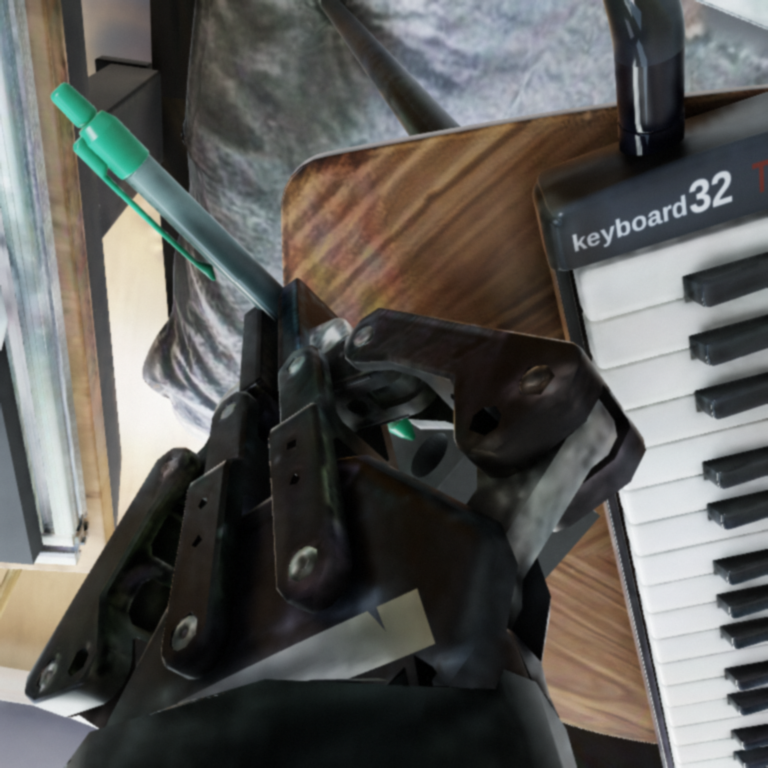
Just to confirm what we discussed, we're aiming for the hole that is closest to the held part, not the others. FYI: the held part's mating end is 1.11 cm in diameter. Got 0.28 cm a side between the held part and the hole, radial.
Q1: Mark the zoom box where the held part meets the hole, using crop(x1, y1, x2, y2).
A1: crop(360, 390, 490, 520)
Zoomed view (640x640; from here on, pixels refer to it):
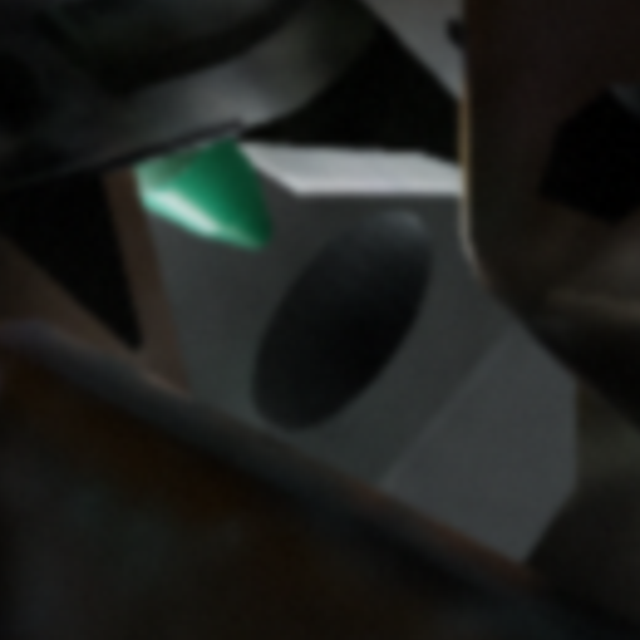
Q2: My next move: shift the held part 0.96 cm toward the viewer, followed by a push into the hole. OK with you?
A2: Not yet. Tilt the held part's rear end 6.5° toward the bottom of the picture and 11.6° away from the viewer, pivoting on its leading end. Then make that move, and push it straight in.
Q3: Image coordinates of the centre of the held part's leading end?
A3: (262, 237)
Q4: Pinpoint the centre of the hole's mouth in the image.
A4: (340, 320)
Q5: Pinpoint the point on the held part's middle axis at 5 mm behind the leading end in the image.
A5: (220, 196)
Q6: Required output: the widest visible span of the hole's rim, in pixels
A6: 255 px
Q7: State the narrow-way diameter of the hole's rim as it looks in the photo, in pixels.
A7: 125 px
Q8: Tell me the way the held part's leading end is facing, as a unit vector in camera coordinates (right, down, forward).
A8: [0.58, 0.59, 0.55]
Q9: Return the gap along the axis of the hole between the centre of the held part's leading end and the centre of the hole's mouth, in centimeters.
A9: 0.32 cm
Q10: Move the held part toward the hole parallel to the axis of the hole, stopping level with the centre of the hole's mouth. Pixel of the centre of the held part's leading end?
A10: (296, 262)
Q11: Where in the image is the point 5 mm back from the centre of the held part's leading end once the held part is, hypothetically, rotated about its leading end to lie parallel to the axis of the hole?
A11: (208, 197)
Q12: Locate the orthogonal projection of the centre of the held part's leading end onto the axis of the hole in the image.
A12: (304, 294)
